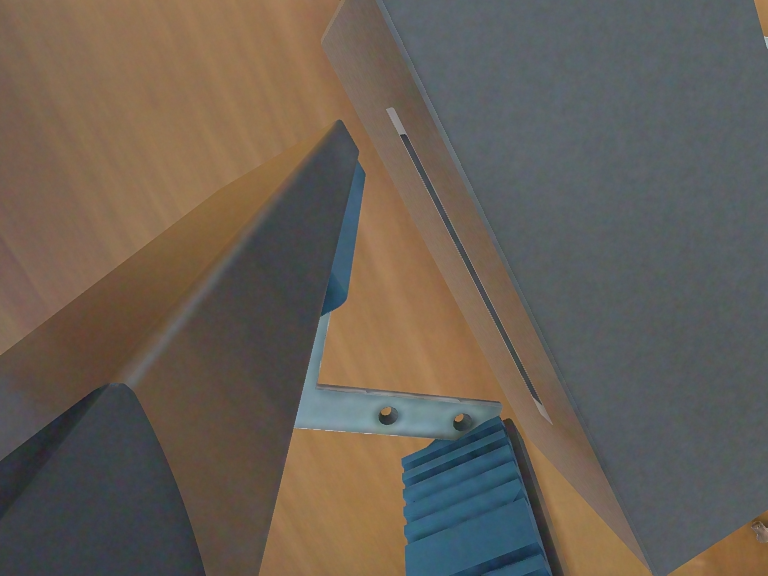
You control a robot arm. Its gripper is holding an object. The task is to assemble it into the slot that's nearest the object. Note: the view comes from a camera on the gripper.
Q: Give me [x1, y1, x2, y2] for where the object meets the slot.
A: [200, 10, 650, 460]
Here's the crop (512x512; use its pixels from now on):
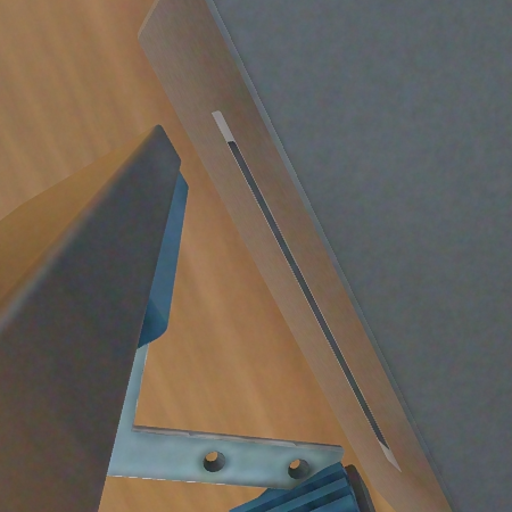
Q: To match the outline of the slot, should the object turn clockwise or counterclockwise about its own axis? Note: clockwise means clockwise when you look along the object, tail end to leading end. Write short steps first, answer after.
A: Across its leading end, its midline runs from (172, 187) to (346, 453)
Matched to the slot, that would run from (171, 186) to (348, 455)
So it's rolled about 2° clockwise
Answer: counterclockwise
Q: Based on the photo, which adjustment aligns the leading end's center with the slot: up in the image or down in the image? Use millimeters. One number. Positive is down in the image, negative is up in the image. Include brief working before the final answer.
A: Leading end at (267, 332), slot at (314, 306)
Gap along the axis ≈ 7.9 mm
Pushed straight in, it lands at (313, 305)
Its miss has a component of 2.0 px up in the image
Scale that way ≈ 6.77 px/mm
Offset = 2.0 / 6.77 = 0.3 mm
Answer: 0.3
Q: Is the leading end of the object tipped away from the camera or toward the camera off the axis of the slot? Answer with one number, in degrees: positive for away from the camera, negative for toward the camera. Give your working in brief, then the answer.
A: Leading end at (267, 332)
20 mm back along its center line: (156, 410)
If it were straight, that would be at (150, 402)
The difference has a component of 0.4 px away from the camera
At about 0.62 px/mm, that's 0.4 / 0.62 = 0.6 mm
Its tail end leans asin(0.6 / 20) = 2° that way, so its leading end points toward the camera
Answer: -2
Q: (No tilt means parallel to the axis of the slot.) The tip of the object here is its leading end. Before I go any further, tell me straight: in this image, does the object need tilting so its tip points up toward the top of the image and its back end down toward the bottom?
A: No
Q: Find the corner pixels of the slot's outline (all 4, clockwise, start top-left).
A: (226, 141), (234, 141), (391, 451), (378, 440)
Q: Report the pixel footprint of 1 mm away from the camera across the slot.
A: 1.4
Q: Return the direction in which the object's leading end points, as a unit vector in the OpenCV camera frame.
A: [0.82, -0.57, 0.03]
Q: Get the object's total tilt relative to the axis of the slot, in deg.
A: 5
